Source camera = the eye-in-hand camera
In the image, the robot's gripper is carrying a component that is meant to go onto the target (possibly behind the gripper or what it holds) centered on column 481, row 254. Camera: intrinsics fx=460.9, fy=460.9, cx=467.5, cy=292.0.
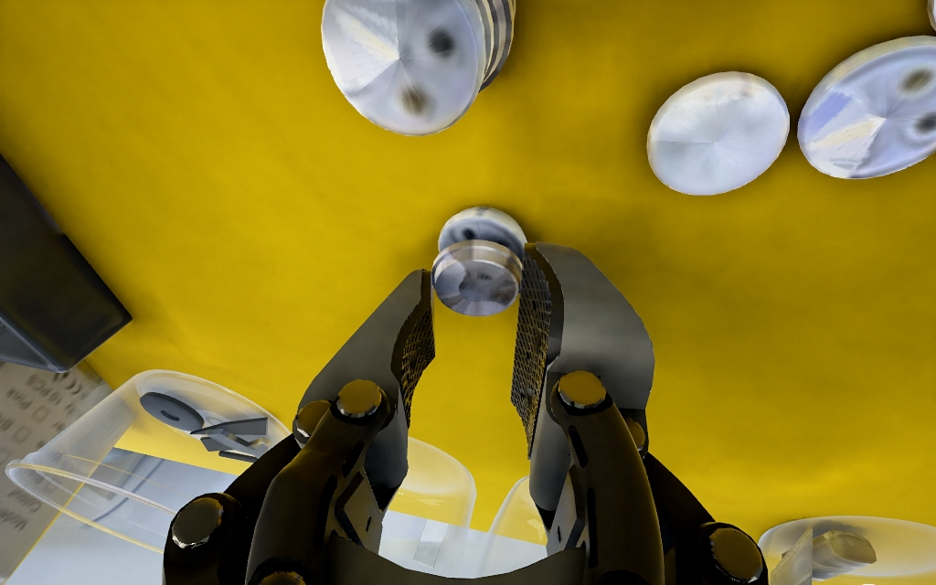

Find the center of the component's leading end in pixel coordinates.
(477, 273)

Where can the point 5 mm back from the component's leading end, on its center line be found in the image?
(476, 285)

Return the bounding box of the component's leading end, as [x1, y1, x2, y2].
[432, 238, 523, 303]

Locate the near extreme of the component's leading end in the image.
(488, 239)

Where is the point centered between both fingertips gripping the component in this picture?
(477, 278)

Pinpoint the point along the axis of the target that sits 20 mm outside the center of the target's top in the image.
(464, 304)

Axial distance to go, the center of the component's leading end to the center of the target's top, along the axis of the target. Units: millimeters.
3.8 mm

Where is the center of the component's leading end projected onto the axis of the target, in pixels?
(478, 262)

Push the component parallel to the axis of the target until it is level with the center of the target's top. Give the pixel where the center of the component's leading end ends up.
(480, 264)

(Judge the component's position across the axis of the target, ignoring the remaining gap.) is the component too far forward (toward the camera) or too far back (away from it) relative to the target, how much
too far back, 3.9 mm

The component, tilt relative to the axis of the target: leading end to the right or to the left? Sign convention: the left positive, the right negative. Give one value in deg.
11

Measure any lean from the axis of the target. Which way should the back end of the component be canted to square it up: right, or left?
It should be canted left.

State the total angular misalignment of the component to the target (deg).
11°
